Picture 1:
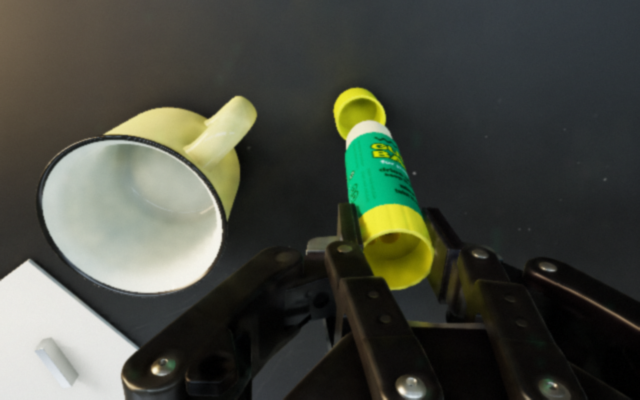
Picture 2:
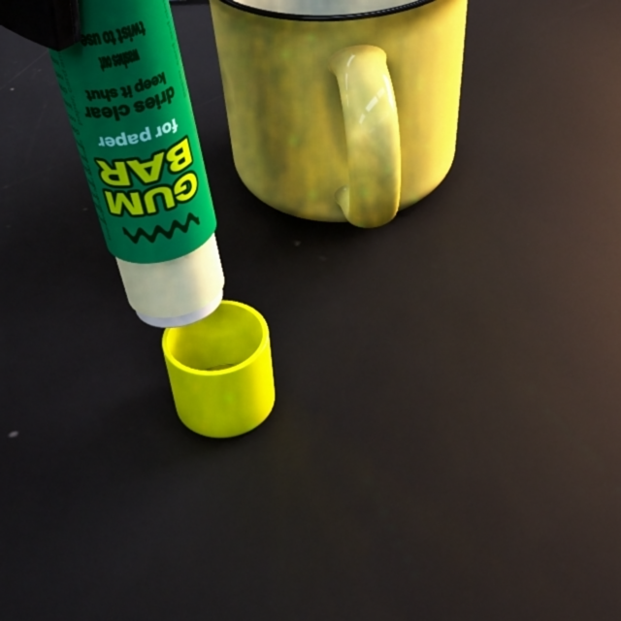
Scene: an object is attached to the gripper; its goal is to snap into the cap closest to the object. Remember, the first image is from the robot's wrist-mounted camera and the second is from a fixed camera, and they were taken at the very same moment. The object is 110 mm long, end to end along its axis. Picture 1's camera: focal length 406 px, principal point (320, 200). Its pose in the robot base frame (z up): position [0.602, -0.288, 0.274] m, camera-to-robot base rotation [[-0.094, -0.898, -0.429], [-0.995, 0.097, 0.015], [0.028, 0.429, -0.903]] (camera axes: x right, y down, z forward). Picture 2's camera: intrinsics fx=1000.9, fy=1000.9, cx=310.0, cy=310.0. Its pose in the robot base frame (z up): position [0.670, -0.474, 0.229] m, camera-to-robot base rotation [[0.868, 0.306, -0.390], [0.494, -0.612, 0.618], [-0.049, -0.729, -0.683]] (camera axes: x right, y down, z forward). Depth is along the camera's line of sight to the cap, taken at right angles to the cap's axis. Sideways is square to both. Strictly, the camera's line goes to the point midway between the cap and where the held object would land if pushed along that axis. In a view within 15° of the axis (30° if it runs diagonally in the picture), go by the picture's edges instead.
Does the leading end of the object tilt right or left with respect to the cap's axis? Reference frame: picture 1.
right

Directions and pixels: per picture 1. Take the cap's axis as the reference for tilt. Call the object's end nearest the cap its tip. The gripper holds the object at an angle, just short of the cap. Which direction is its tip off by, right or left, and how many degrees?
Right, 5 degrees

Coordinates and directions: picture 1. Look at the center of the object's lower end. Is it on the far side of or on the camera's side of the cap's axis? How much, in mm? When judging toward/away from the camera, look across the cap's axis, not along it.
9.0 mm to the far side

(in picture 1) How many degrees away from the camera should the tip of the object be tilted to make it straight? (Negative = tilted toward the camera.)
5°

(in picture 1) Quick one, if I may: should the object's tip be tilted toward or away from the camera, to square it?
Away
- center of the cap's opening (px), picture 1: (360, 120)
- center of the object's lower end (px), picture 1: (368, 139)
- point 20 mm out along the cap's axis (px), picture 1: (365, 129)
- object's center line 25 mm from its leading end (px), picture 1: (372, 158)
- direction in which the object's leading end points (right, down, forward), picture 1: [0.01, -0.53, 0.85]
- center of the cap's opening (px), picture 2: (215, 336)
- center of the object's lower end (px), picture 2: (179, 301)
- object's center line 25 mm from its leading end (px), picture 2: (160, 227)
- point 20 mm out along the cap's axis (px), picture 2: (206, 284)
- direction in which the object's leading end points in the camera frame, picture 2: [0.13, 0.79, 0.60]
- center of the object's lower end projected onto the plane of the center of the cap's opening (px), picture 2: (185, 331)
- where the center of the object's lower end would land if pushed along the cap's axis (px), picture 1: (365, 134)

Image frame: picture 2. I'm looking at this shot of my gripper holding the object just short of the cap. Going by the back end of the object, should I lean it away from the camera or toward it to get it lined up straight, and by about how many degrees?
Toward the camera, 7°

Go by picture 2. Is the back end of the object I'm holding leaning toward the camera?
No.

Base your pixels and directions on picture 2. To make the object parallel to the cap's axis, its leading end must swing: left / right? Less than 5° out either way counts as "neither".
neither
